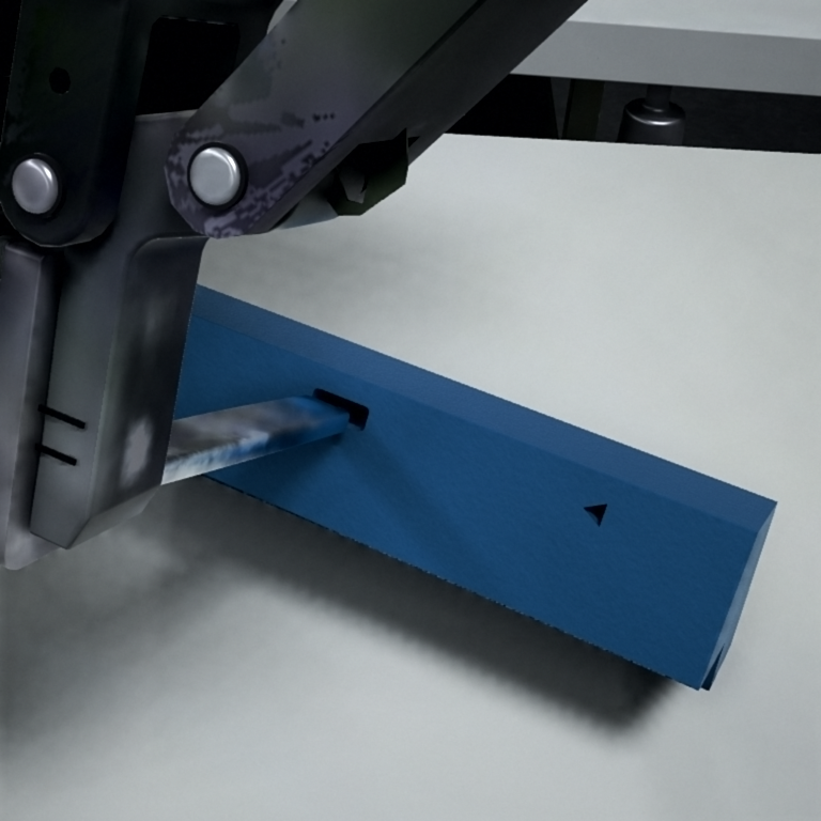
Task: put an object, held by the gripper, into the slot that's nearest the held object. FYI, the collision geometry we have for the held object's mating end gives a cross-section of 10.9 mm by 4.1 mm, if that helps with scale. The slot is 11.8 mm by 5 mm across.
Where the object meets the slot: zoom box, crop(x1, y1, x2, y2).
crop(210, 320, 430, 540)
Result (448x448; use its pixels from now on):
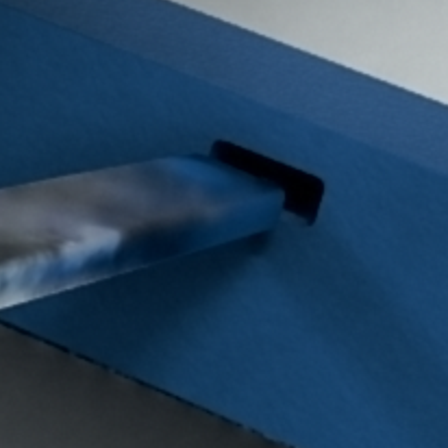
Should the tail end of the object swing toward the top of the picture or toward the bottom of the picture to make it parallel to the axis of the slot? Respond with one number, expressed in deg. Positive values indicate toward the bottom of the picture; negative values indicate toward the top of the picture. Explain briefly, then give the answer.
Leading end at (237, 189)
30 mm back along its center line: (64, 234)
If it were straight, that would be at (66, 229)
The difference has a component of 4.9 px toward the bottom of the picture
At about 12.7 px/mm, that's 4.9 / 12.7 = 0.4 mm
Its tail end leans asin(0.4 / 30) = 1° that way, so its leading end points toward the top of the picture
Answer: -1
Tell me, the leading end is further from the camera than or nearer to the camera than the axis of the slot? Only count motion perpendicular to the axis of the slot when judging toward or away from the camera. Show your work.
Leading end at (237, 189), slot at (262, 184)
Gap along the axis ≈ 1.7 mm
Pushed straight in, it lands at (245, 187)
Its miss has a component of 17.4 px further from the camera
Scale that way ≈ 9.9 px/mm
Offset = 17.4 / 9.9 = 1.8 mm
Answer: further
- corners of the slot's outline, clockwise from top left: (214, 136), (327, 180), (312, 232), (199, 187)
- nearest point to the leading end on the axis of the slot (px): (254, 186)
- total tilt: 1°
